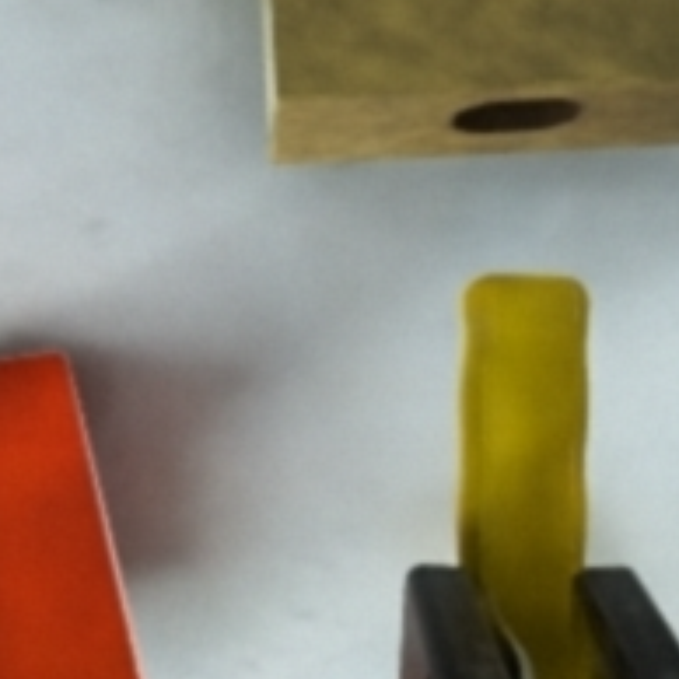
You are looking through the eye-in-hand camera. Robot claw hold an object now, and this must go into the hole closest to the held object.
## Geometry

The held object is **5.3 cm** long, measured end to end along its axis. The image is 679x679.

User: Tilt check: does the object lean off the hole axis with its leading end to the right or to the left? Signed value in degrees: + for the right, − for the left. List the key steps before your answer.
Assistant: Leading end at (523, 275)
30 mm back along its center line: (519, 563)
If it were straight, that would be at (545, 564)
The difference has a component of 25.4 px to the left
At about 9.97 px/mm, that's 25.4 / 9.97 = 2.5 mm
Its tail end leans asin(2.5 / 30) = 5° that way, so its leading end points to the right
Final answer: 5

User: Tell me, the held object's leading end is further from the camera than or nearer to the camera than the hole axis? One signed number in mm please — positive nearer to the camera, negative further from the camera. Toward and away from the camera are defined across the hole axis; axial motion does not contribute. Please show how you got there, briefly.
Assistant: Leading end at (523, 275), hole at (516, 116)
Gap along the axis ≈ 19.6 mm
Pushed straight in, it lands at (510, 94)
Its miss has a component of 22.7 px nearer to the camera
Scale that way ≈ 2.69 px/mm
Offset = 22.7 / 2.69 = 8.4 mm
Final answer: 8.4

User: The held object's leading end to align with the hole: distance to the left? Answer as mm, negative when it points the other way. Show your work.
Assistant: Leading end at (523, 275), hole at (516, 116)
Gap along the axis ≈ 19.6 mm
Pushed straight in, it lands at (510, 94)
Its miss has a component of 4.0 px to the left
Scale that way ≈ 9.46 px/mm
Offset = 4.0 / 9.46 = 0.4 mm
Final answer: -0.4

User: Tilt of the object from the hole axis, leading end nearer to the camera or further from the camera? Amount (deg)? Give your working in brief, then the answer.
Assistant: If it were straight, the object would be seen about 79° from end-on
It's seen about 85° from end-on
Its tail end leans 85 - 79 = 6° further from the camera, so its leading end points nearer to the camera
Final answer: Nearer, 6°
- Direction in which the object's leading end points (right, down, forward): [0.02, -1.00, 0.02]
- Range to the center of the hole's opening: 18.5 cm
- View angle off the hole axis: 74°
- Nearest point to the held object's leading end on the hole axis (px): (528, 289)
